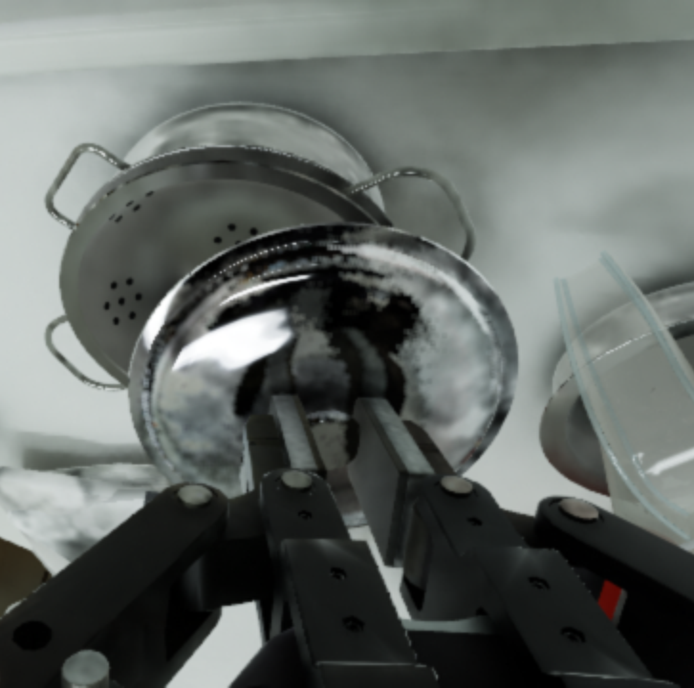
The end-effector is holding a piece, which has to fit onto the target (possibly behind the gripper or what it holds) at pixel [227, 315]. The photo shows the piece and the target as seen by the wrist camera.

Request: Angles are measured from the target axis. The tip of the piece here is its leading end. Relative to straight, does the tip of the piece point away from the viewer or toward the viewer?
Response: away
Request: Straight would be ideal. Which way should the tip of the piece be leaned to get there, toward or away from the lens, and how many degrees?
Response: Toward the lens, 13°
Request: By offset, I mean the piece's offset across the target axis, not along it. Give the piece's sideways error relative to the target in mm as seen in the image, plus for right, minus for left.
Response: +25.8 mm
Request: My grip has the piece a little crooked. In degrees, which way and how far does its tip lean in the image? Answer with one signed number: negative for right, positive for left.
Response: 8°
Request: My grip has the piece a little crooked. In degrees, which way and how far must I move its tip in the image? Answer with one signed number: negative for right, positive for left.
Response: -8°
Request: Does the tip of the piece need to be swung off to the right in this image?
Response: Yes.
